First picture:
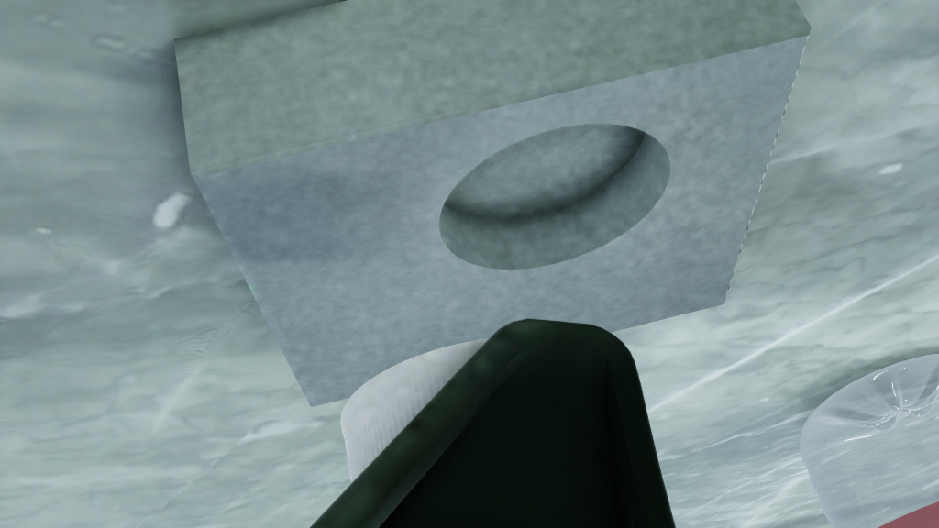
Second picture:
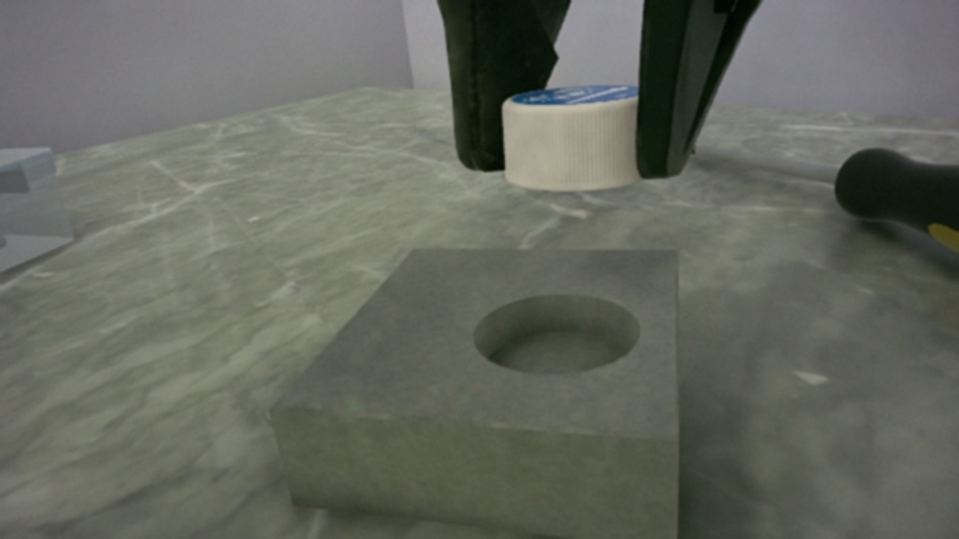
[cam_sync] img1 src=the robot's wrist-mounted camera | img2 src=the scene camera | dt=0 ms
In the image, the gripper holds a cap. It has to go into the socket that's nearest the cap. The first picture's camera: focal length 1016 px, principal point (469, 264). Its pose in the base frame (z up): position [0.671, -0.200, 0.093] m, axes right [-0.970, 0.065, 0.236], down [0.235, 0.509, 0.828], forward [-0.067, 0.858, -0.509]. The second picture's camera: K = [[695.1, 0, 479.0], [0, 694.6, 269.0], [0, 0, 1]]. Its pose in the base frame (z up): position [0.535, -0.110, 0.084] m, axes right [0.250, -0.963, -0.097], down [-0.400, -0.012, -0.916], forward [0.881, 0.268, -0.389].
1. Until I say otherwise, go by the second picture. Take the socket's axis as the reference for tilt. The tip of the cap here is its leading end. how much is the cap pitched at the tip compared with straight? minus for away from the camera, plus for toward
+2°

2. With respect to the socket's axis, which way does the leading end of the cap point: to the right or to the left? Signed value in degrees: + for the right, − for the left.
-1

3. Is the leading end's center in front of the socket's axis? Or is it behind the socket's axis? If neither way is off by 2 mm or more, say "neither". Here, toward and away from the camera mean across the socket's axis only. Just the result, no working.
behind

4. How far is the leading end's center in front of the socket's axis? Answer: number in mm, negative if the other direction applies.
-17
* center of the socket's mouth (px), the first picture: (555, 203)
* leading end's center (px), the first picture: (471, 400)
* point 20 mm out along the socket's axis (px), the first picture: (601, 334)
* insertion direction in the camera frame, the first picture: [-0.24, -0.83, 0.51]
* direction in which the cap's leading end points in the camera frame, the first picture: [-0.19, -0.84, 0.51]
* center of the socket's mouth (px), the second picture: (555, 330)
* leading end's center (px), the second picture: (581, 171)
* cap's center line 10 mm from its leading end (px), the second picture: (580, 120)
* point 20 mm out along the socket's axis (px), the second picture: (549, 231)
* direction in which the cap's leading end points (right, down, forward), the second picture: [0.08, 0.93, 0.35]
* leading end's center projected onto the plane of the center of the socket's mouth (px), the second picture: (586, 291)
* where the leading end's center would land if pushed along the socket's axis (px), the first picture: (423, 217)
